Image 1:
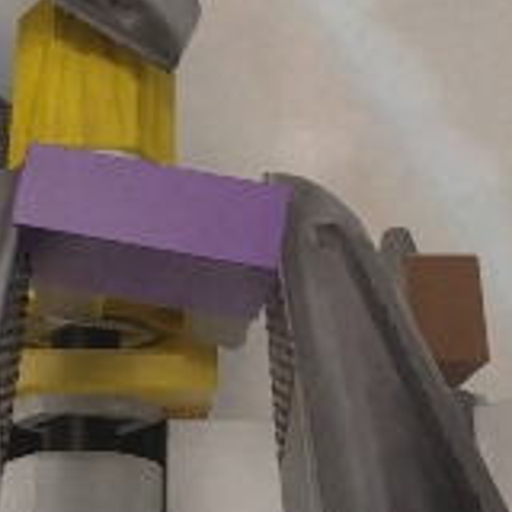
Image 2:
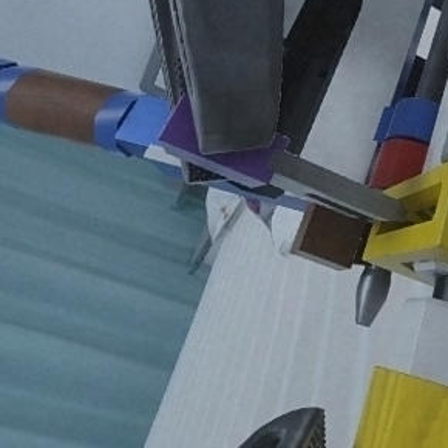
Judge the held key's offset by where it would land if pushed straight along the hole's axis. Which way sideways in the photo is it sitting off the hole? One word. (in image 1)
right
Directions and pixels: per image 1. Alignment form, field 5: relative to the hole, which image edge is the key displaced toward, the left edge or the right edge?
Right edge
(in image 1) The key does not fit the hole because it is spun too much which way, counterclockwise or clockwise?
clockwise
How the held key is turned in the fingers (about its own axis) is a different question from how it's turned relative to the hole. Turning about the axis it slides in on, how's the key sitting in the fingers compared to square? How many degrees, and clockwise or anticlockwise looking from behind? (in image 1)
9 degrees clockwise
